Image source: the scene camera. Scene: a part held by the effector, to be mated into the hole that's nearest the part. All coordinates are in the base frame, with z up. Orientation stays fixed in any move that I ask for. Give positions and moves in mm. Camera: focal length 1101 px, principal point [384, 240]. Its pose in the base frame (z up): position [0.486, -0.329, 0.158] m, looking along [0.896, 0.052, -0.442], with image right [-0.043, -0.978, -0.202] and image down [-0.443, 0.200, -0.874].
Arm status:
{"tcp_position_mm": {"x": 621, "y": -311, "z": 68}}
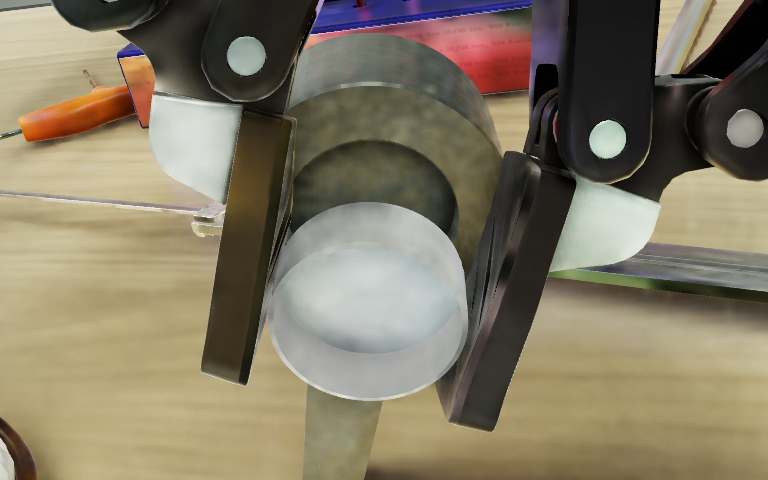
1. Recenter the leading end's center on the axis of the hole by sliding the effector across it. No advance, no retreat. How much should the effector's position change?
{"x": 0, "y": 0, "z": 0}

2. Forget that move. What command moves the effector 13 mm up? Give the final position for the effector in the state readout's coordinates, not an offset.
{"x": 621, "y": -311, "z": 81}
